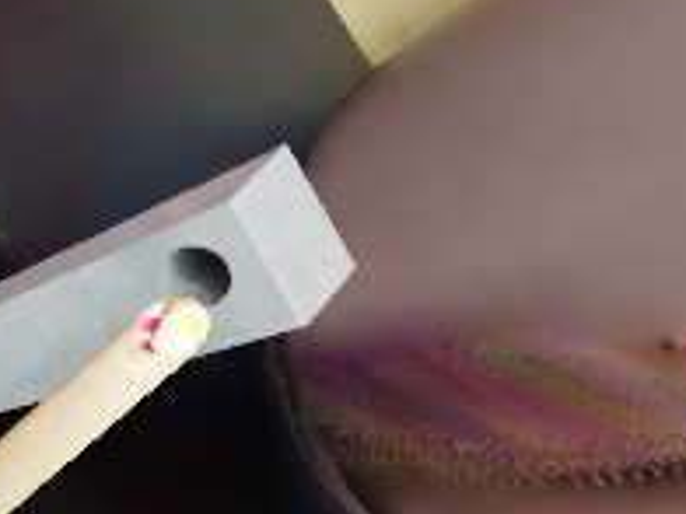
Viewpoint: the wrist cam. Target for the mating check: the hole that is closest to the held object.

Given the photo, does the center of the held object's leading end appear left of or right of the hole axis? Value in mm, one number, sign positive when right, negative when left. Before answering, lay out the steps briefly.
Leading end at (193, 310), hole at (194, 277)
Gap along the axis ≈ 5.8 mm
Pushed straight in, it lands at (212, 290)
Its miss has a component of 22.2 px right
Scale that way ≈ 6.77 px/mm
Offset = 22.2 / 6.77 = 3.3 mm
Answer: 3.3
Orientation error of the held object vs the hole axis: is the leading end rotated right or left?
right
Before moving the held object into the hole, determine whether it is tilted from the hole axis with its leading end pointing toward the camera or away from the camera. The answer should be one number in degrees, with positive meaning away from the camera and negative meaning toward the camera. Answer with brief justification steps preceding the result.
Leading end at (193, 310)
30 mm back along its center line: (55, 432)
If it were straight, that would be at (85, 424)
The difference has a component of 28.7 px away from the camera
At about 5.0 px/mm, that's 28.7 / 5.0 = 5.7 mm
Its tail end leans asin(5.7 / 30) = 11° that way, so its leading end points toward the camera
Answer: -11
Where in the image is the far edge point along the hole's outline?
(172, 300)
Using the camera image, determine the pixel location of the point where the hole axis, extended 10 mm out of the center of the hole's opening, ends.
(160, 312)
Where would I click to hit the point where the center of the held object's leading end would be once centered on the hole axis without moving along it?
(175, 297)
